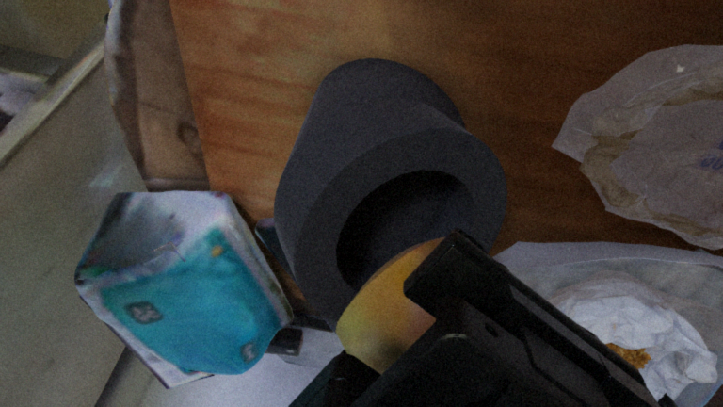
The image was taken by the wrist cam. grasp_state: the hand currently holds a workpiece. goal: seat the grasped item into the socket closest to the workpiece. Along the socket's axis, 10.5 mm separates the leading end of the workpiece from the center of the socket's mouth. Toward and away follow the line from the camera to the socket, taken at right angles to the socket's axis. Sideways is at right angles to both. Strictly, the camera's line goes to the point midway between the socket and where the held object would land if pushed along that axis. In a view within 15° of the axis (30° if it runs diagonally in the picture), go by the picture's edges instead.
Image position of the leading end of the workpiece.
(392, 282)
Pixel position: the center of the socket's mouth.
(408, 238)
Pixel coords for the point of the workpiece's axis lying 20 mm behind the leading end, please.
(423, 318)
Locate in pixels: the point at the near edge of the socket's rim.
(374, 188)
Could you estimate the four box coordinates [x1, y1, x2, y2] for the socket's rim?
[336, 170, 474, 297]
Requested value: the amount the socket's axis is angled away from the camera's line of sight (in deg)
46°
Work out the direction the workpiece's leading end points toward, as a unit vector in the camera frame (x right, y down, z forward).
[-0.60, -0.66, 0.46]
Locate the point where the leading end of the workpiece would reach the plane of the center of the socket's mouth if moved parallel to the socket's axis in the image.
(381, 266)
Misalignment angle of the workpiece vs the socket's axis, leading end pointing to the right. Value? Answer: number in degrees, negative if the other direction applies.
-5
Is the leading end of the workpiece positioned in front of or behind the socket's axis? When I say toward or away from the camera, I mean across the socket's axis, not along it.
Behind
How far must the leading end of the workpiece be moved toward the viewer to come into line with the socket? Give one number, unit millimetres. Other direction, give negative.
4.5
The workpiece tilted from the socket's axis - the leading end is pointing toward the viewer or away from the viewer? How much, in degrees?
Toward, 23°
